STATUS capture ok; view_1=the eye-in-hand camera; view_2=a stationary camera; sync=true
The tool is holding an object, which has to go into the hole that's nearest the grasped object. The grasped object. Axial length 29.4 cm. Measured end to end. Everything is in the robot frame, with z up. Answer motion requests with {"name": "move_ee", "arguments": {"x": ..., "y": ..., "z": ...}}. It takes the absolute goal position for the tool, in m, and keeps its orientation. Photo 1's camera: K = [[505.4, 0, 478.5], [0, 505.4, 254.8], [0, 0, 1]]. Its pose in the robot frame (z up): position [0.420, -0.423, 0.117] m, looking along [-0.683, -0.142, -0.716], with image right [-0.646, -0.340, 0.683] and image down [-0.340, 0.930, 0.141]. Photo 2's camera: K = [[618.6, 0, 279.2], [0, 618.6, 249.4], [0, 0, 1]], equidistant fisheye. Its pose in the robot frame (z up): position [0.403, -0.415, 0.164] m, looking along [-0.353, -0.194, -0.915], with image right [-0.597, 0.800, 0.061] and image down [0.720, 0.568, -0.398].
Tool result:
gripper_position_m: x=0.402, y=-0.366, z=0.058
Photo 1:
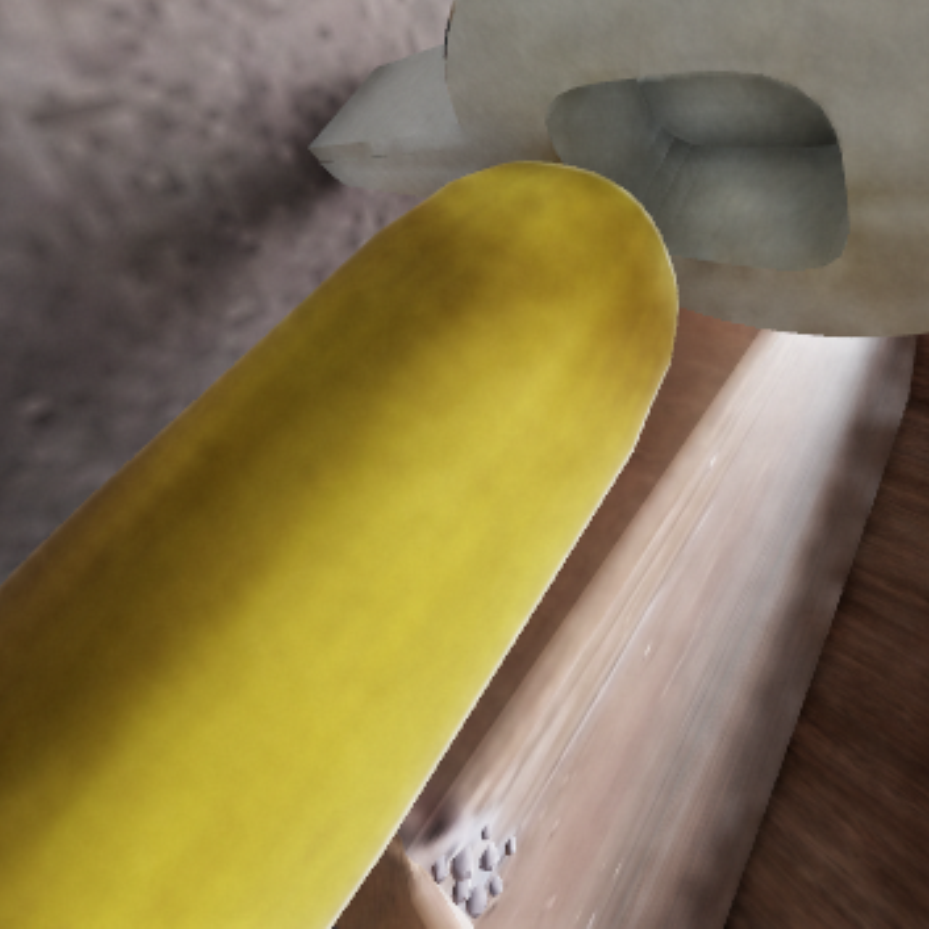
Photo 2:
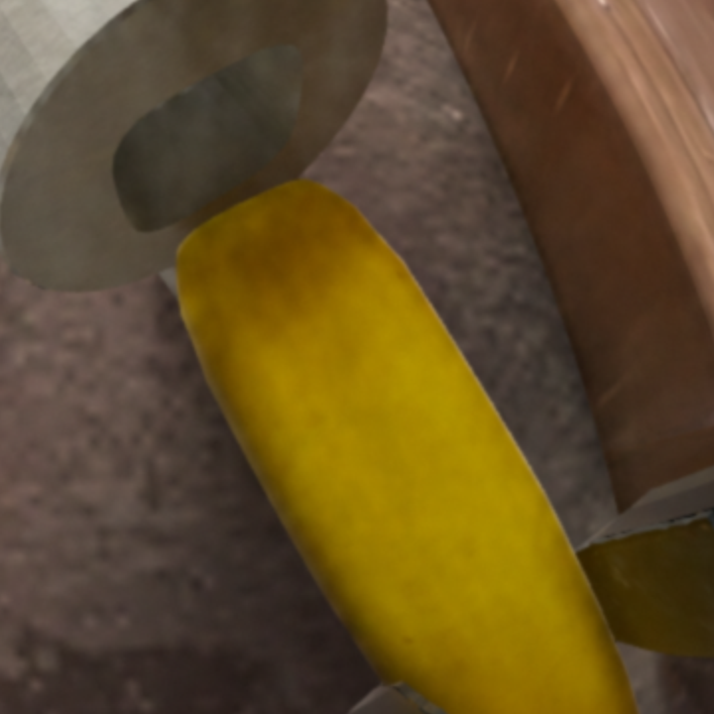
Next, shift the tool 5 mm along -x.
{"name": "move_ee", "arguments": {"x": 0.397, "y": -0.366, "z": 0.058}}

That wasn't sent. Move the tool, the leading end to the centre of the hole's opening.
{"name": "move_ee", "arguments": {"x": 0.398, "y": -0.374, "z": 0.066}}
